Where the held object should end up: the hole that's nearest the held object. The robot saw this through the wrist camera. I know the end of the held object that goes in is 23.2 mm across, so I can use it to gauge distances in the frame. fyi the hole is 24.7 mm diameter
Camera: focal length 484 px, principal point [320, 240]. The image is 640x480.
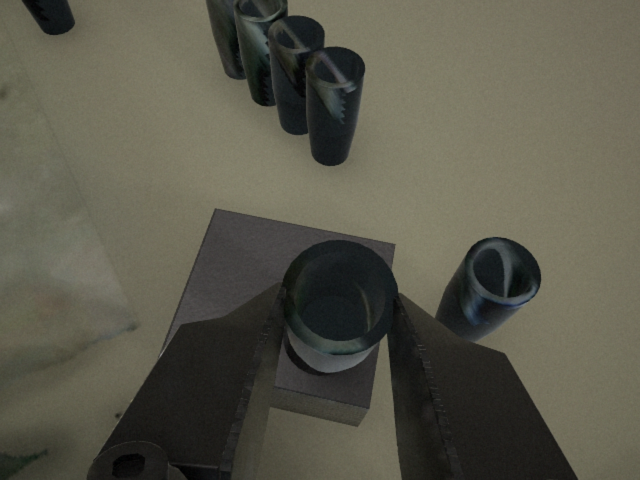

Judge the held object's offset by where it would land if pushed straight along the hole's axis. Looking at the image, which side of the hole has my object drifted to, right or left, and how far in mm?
Right, 2.1 mm

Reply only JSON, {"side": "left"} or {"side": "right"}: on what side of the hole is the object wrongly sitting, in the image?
{"side": "right"}

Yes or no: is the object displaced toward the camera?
Yes

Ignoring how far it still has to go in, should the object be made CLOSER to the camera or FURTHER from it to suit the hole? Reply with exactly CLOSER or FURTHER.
FURTHER

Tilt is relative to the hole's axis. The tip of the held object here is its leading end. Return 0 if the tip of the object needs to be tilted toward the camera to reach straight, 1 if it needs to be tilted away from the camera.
0

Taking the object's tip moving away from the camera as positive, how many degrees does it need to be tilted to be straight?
-7°
